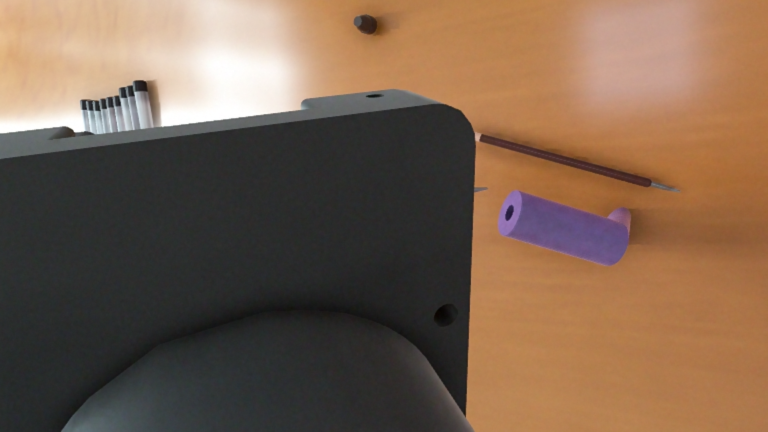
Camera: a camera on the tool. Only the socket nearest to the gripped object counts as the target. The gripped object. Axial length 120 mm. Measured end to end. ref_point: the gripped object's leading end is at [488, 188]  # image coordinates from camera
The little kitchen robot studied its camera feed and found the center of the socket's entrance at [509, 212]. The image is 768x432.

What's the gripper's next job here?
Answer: Swing the gripped object's back end 21.9° toward the top of the picture and 5.4° further from the camera, pivoting on its leading end. Shift the gripped object 6 mm toward the bottom of the picture and 8 mm nearer to the camera. Then slide it straight in.
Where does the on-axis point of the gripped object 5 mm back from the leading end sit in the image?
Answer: [475, 189]
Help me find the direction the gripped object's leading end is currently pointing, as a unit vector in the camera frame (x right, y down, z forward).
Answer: [0.98, -0.12, 0.19]
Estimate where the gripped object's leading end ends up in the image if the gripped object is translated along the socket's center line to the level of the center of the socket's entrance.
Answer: [506, 193]
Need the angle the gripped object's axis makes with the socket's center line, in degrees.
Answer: 22.5
